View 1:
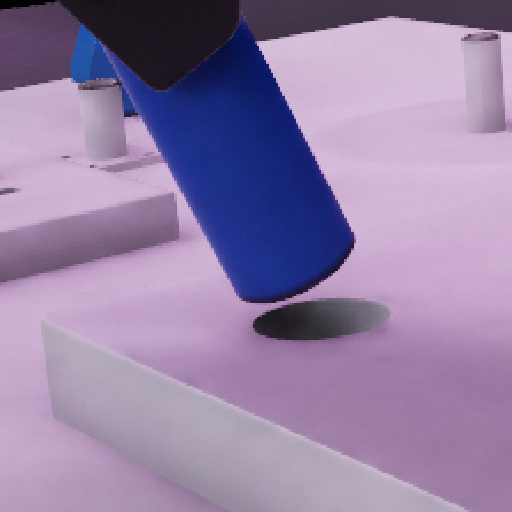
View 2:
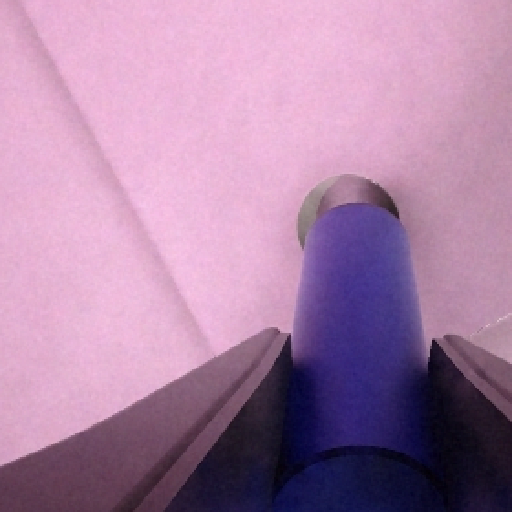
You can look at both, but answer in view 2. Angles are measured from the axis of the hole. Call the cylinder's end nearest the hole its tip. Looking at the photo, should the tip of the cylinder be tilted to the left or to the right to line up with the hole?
To the right.
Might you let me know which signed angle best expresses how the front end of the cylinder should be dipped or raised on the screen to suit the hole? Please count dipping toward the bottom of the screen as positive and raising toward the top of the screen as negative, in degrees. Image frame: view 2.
+20°
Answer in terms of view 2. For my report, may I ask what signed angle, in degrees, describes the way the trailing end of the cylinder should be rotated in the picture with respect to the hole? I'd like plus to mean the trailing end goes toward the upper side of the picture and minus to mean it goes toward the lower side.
+20°
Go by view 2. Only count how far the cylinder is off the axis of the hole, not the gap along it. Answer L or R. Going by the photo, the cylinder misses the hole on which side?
R
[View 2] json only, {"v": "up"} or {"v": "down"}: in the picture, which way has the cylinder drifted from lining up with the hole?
{"v": "down"}
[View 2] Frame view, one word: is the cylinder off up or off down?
down
